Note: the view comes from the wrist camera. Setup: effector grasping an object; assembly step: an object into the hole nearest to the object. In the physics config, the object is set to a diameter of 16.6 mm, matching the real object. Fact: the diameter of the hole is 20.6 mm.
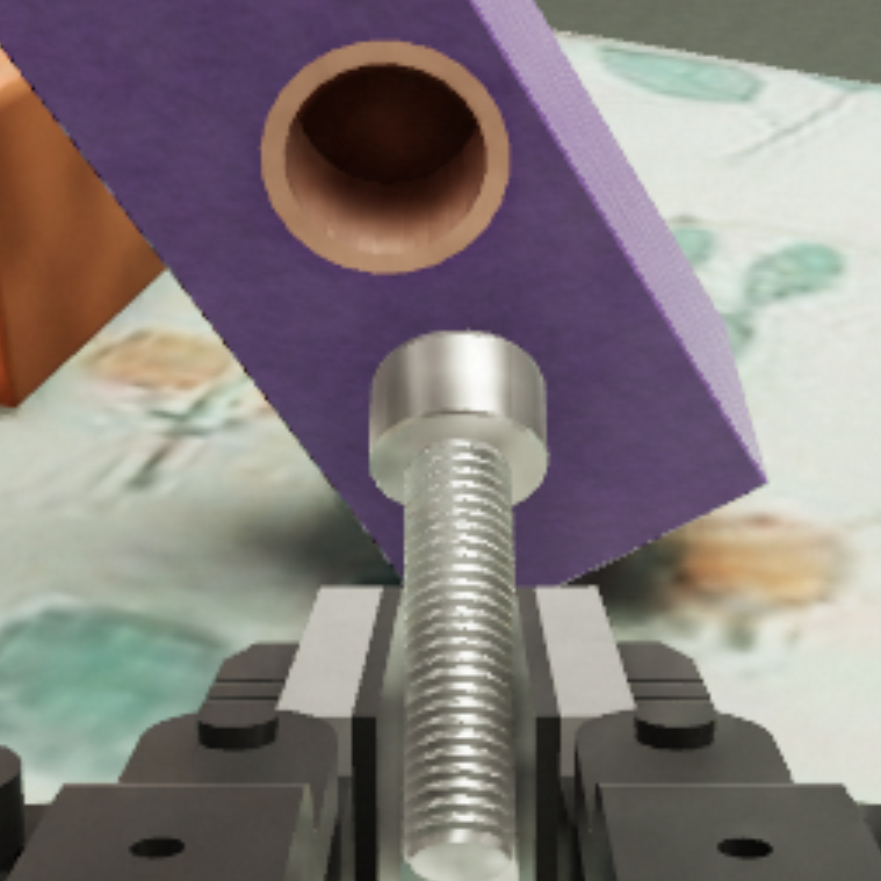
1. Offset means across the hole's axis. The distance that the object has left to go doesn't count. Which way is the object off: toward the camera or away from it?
Away from the camera, 13.5 mm.

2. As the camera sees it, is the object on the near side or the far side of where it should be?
the far side

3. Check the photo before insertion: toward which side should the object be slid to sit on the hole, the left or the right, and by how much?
The left, 7.3 mm

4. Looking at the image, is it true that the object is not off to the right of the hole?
No

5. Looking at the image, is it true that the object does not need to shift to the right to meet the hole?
Yes

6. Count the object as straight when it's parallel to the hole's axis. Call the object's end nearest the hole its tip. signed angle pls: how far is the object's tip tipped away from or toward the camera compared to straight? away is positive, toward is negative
-21°

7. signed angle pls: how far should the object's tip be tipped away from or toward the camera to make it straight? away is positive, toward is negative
+21°
